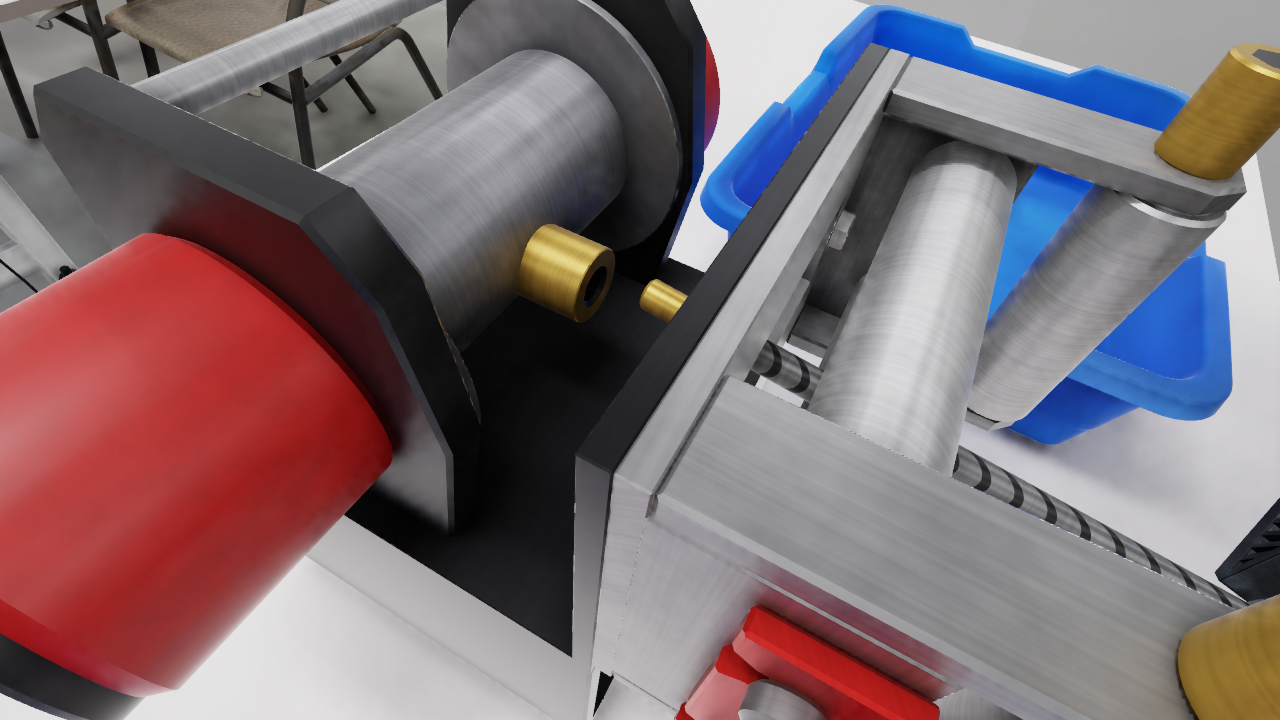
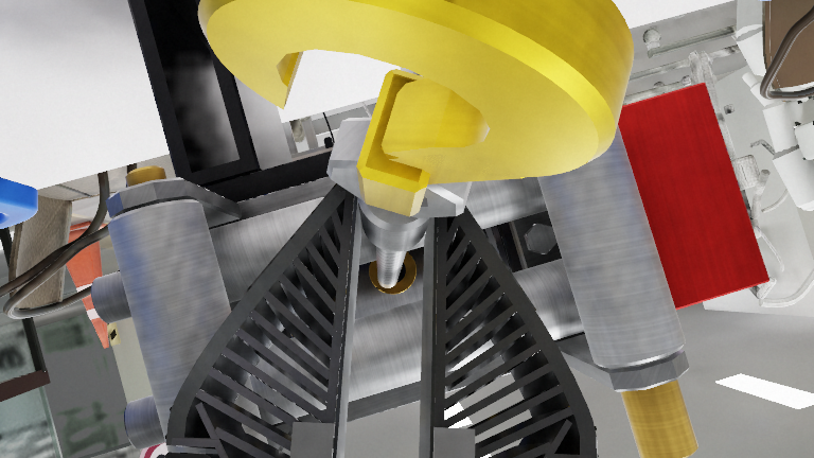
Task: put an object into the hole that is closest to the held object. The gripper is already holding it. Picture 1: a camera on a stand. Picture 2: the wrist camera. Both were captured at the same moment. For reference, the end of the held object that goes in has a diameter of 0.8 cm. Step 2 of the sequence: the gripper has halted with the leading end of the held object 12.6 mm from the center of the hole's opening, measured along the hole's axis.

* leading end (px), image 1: (646, 292)
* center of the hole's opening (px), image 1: (595, 286)
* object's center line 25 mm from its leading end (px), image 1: (737, 342)
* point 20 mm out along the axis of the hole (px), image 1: (666, 319)
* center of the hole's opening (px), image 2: (392, 270)
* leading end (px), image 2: (387, 278)
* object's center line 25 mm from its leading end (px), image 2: (388, 272)
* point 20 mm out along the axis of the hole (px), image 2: (392, 269)
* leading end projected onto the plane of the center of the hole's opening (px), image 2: (387, 278)
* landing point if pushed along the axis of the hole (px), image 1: (602, 271)
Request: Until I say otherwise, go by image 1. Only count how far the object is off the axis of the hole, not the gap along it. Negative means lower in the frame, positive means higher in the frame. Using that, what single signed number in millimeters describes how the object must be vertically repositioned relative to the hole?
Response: -3.9 mm
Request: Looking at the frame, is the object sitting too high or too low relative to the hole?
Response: Too high
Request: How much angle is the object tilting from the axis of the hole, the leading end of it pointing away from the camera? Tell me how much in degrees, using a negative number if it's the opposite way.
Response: -2
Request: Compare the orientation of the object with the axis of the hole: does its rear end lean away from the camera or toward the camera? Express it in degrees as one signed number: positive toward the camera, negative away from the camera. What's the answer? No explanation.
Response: -2
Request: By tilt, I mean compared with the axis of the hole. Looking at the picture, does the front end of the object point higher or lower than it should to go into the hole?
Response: higher
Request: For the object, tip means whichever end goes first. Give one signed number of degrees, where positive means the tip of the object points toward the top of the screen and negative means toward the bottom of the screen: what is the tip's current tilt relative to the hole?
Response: 4
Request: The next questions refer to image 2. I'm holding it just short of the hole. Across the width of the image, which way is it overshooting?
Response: To the left.
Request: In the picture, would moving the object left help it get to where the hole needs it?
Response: No
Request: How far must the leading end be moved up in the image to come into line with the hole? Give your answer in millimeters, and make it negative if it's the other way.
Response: 3.3
